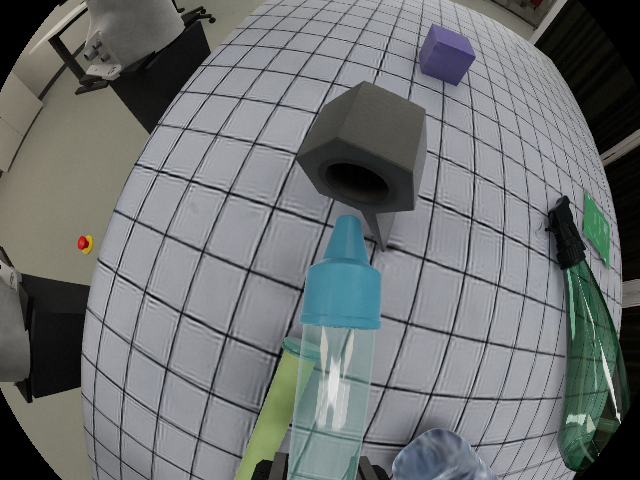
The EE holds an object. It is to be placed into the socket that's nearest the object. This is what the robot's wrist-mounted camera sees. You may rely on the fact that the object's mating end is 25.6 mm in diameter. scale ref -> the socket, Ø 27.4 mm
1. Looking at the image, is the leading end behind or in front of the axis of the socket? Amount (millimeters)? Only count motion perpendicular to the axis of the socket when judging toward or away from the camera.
behind, 18 mm

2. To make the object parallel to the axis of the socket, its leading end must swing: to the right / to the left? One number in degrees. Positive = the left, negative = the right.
-15

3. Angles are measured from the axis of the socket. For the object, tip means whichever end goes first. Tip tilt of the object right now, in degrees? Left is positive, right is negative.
+15°

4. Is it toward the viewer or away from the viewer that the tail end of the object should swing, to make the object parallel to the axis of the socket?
away

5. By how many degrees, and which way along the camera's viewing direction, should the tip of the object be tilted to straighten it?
7° toward the camera
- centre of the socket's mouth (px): [356, 184]
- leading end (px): [348, 219]
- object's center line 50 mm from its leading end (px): [339, 332]
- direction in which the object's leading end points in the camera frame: [0.11, -0.93, 0.36]
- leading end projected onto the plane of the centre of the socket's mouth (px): [354, 202]
